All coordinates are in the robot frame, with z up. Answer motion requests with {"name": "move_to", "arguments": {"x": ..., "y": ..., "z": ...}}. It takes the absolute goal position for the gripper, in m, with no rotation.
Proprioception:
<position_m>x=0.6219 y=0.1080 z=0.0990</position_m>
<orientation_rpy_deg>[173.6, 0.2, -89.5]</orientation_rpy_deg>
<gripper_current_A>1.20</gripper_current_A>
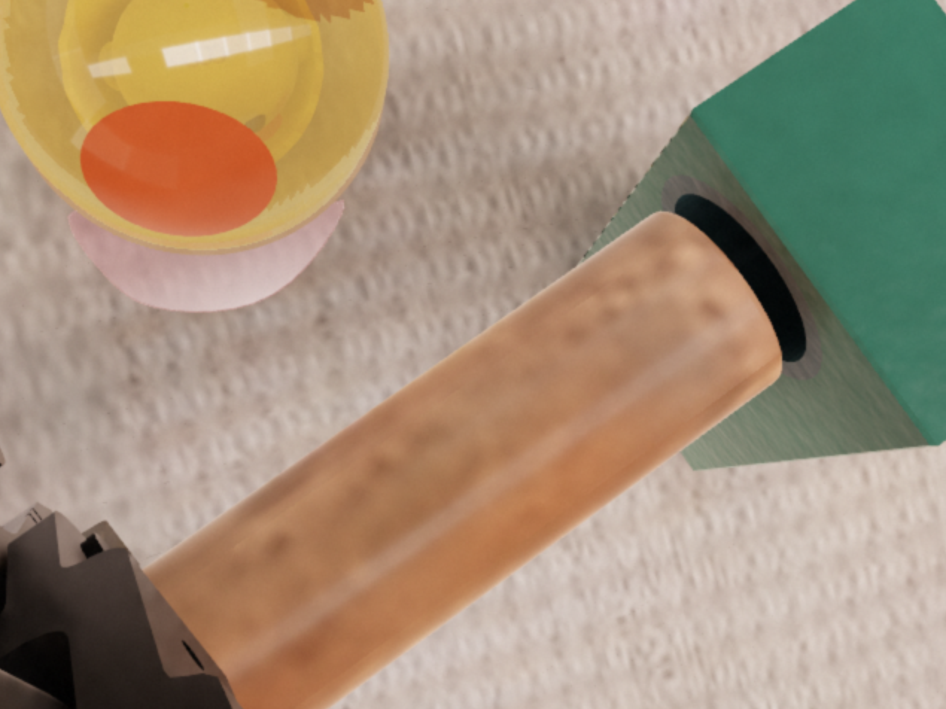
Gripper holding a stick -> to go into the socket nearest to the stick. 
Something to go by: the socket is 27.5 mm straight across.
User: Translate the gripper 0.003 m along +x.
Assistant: {"name": "move_to", "arguments": {"x": 0.6249, "y": 0.1080, "z": 0.0990}}
